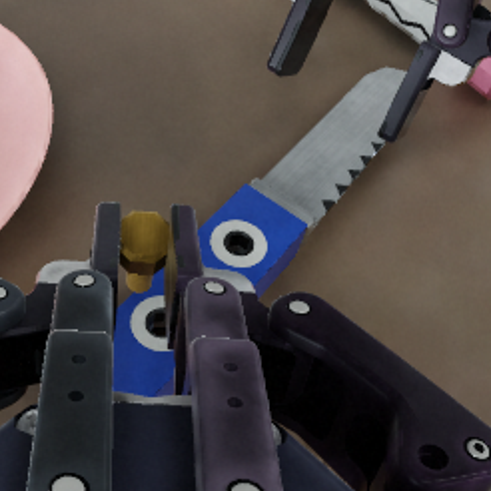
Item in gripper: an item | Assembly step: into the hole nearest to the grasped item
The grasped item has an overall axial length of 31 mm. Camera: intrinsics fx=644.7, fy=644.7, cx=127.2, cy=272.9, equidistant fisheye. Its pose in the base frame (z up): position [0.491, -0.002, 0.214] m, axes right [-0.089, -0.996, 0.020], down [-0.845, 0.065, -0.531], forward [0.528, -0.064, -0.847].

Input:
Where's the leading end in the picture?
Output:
(138, 284)

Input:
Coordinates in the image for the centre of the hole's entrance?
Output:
(161, 322)

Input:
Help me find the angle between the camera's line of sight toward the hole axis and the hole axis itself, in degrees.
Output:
28

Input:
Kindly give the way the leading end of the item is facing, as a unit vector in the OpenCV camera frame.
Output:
[-0.03, 0.46, 0.89]

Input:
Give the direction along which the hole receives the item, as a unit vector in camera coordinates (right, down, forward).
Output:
[-0.02, 0.53, 0.85]

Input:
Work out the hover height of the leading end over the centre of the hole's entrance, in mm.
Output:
19.4

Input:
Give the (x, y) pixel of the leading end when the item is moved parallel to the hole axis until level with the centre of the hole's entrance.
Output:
(136, 313)

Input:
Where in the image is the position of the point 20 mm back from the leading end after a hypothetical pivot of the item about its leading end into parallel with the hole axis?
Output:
(141, 247)

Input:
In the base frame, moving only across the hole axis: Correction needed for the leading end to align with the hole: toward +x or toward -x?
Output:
-x

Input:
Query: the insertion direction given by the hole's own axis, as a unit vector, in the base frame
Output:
[0.00, 0.00, -1.00]

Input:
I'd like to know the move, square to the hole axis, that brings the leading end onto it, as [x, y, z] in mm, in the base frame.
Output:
[-4.1, -8.0, 0.0]

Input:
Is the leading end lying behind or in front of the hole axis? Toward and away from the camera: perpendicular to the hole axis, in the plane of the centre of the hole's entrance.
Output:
behind

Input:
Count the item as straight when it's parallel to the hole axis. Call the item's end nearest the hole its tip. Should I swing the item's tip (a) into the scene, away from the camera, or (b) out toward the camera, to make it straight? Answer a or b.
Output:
b
